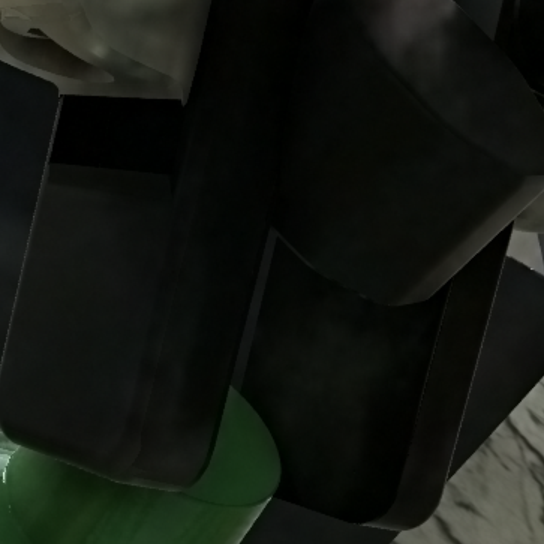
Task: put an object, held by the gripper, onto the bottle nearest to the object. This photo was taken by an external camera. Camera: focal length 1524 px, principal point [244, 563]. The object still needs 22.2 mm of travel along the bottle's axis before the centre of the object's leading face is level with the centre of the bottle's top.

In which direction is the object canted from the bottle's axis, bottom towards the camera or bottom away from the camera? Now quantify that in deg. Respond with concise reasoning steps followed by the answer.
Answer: Bottom at [324, 196]
10 mm back along its center line: [409, 106]
If it were straight, that would be at [396, 92]
The difference has a component of 2.2 px towards the camera
At about 4.16 px/mm, that's 2.2 / 4.16 = 0.5 mm
Its back end leans asin(0.5 / 10) = 3° that way, so its bottom points away from the camera
Answer: away, 3°
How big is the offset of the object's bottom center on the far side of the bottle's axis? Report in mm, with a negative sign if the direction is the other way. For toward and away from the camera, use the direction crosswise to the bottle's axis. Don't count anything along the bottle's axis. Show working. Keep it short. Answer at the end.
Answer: Bottom at [324, 196], bottle at [182, 419]
Gap along the axis ≈ 22.2 mm
Pushed straight on, it lands at [185, 397]
Its miss has a component of 20.0 px away from the camera
Scale that way ≈ 6.0 px/mm
Offset = 20.0 / 6.0 = 3.3 mm
Answer: +3.3
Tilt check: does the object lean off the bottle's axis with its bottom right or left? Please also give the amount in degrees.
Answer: left, 8°
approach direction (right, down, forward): [-0.51, 0.65, 0.56]
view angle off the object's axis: 66°
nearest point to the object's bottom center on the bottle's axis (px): [324, 216]
